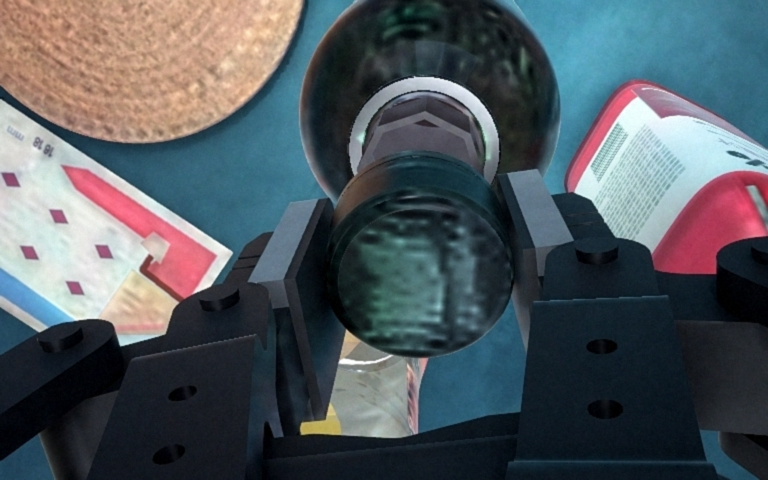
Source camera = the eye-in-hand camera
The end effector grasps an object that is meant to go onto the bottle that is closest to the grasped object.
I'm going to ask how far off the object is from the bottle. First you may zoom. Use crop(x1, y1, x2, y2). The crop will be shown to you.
crop(340, 40, 630, 330)
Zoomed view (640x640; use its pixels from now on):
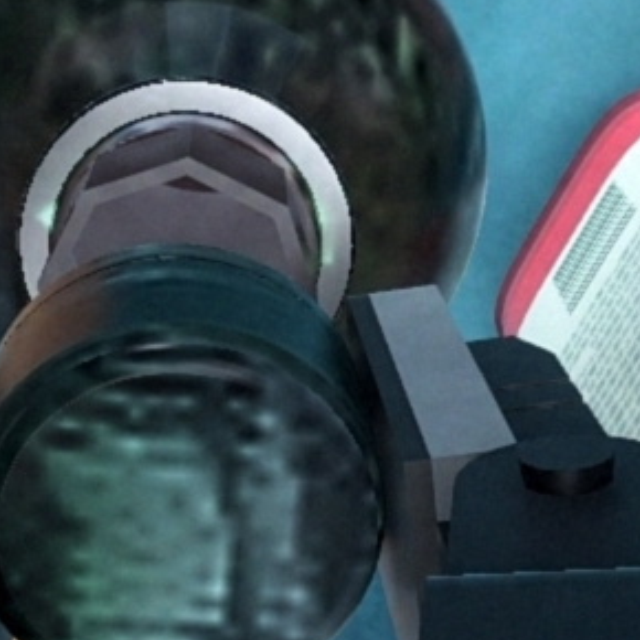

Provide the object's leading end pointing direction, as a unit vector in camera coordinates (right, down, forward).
[0.03, -0.43, 0.90]

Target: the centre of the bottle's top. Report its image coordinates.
(176, 297)

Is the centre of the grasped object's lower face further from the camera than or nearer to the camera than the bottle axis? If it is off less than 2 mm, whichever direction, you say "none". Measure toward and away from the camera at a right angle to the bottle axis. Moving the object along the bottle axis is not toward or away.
Further

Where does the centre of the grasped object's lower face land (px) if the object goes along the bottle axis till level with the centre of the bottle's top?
(180, 349)

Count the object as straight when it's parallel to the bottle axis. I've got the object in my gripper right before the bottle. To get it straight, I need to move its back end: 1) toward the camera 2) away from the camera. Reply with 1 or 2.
1

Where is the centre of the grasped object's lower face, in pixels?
(171, 420)

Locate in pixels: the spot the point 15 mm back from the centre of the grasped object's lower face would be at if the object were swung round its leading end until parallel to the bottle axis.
(163, 495)
